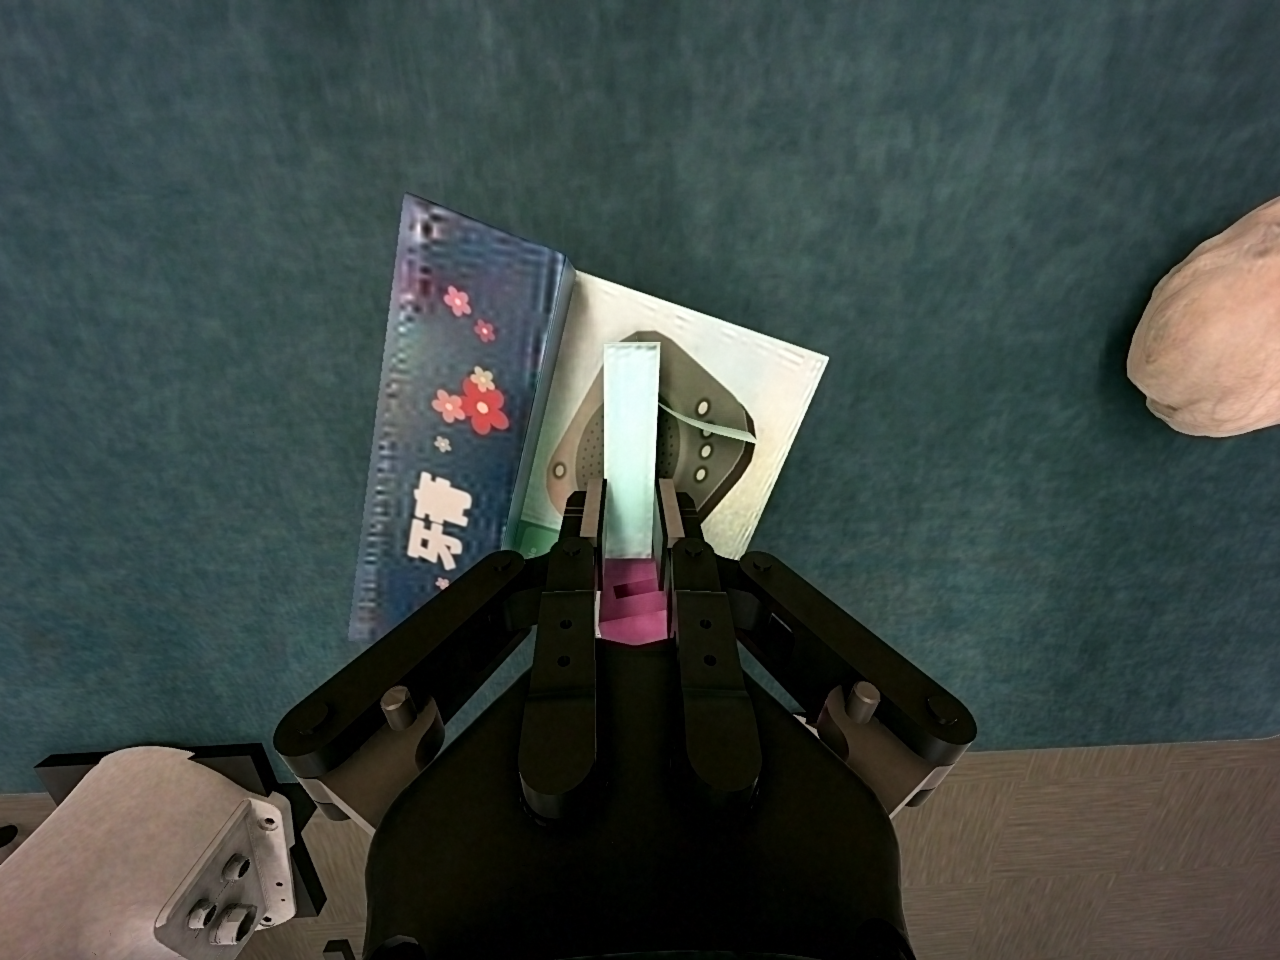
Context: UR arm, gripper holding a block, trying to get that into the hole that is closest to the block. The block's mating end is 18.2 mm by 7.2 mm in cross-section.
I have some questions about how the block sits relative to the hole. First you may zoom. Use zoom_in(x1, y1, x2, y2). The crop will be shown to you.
zoom_in(480, 350, 770, 640)
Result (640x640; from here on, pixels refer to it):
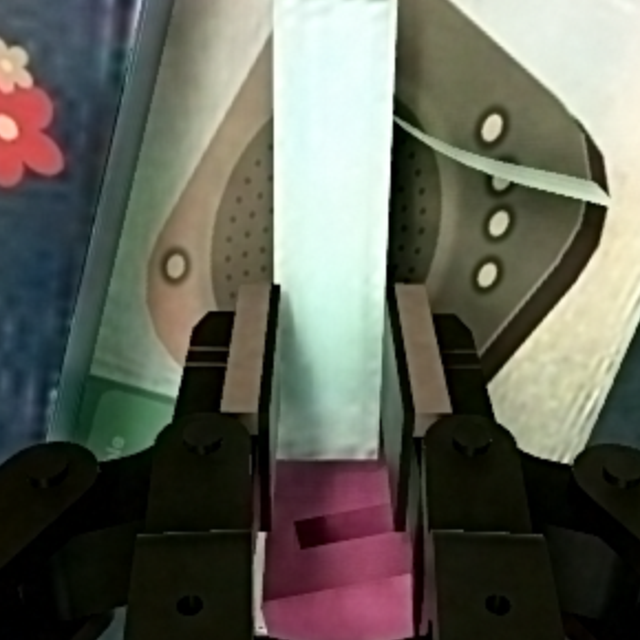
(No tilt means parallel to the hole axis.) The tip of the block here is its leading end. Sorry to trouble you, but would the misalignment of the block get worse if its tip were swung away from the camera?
Yes
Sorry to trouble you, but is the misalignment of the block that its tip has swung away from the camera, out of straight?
Yes
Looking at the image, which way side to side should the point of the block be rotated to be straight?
Right
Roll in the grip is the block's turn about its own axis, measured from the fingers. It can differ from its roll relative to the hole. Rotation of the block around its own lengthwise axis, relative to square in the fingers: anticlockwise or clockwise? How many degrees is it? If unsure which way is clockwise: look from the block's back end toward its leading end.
Clockwise, 5°
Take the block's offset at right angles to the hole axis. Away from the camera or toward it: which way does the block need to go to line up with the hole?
toward
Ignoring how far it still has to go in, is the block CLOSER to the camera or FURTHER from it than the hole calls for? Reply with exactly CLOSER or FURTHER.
FURTHER
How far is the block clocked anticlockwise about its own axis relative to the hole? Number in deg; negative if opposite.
-6
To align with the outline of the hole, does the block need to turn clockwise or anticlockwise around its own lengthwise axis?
Anticlockwise
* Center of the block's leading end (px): (327, 452)
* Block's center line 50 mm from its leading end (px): (331, 176)
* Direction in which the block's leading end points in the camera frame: [-0.02, 0.94, 0.33]
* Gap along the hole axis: 5.9 mm
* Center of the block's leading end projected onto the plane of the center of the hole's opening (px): (334, 481)
